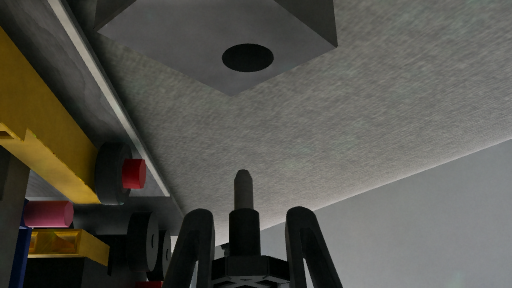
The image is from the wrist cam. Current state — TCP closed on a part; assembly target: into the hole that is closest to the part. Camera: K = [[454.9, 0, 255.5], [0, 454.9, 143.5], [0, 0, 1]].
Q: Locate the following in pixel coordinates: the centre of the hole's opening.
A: [247, 58]

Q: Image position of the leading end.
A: [243, 170]

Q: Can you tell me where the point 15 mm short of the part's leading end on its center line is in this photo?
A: [244, 230]

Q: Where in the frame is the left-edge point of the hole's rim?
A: [221, 58]

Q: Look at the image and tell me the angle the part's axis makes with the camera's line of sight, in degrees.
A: 63

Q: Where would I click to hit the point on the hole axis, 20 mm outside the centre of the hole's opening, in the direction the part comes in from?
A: [249, 132]

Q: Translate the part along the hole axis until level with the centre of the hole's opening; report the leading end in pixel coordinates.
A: [241, 77]

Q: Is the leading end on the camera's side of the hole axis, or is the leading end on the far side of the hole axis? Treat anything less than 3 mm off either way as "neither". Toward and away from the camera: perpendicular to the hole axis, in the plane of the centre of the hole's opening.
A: Far side

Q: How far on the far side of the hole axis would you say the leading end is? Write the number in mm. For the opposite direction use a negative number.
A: 9

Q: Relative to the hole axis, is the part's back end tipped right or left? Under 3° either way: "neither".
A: neither

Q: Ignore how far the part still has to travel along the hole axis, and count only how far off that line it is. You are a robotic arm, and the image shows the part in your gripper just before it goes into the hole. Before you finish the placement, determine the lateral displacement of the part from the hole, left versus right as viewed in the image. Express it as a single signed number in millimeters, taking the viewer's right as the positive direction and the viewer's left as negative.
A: -2 mm

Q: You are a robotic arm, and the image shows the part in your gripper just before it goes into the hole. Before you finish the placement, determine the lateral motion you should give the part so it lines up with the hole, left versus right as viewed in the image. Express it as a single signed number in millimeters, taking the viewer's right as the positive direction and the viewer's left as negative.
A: +2 mm

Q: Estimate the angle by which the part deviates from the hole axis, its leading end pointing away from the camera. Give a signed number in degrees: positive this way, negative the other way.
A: 8

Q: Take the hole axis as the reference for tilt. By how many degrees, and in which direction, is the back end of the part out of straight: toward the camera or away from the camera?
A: 8°, toward the camera
